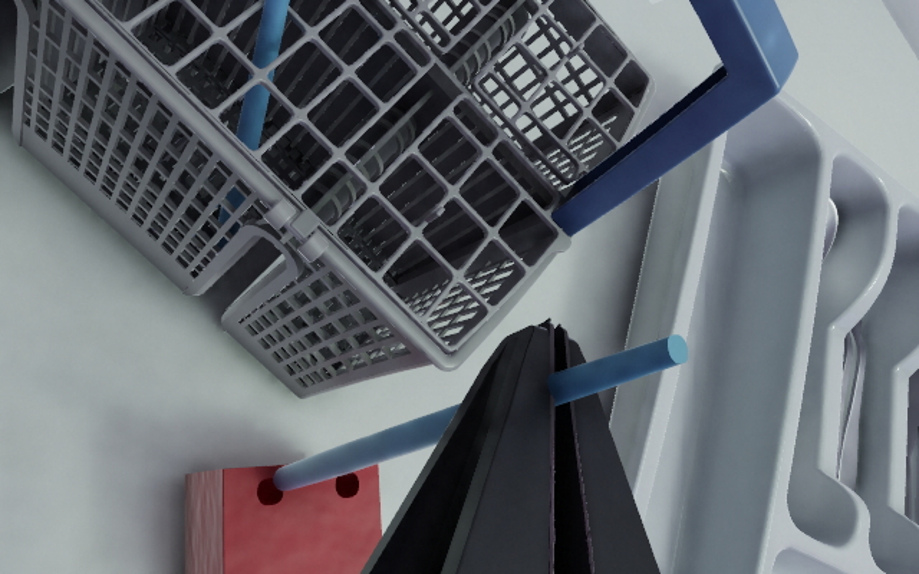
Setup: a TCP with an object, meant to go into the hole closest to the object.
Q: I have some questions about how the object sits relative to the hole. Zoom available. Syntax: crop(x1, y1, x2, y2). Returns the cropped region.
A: crop(200, 424, 350, 574)
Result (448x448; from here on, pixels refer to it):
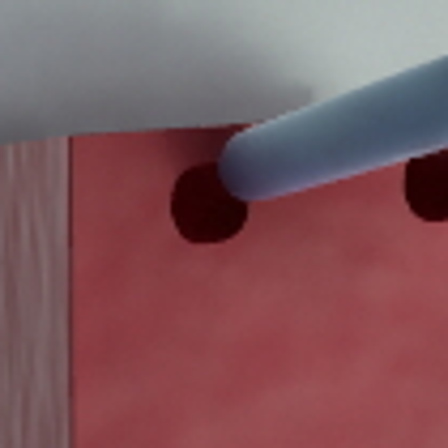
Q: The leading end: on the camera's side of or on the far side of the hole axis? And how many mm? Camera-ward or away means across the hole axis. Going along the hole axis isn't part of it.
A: far side, 3.4 mm
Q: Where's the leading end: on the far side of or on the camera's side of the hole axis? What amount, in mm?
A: far side, 3.4 mm
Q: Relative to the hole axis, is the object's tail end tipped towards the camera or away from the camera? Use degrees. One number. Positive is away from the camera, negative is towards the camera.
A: -4
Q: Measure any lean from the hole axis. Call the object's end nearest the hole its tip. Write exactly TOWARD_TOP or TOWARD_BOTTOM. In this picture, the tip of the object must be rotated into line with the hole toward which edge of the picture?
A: TOWARD_TOP
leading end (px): (253, 166)
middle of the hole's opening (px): (210, 202)
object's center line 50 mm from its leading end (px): (396, 118)
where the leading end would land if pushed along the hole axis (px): (241, 166)
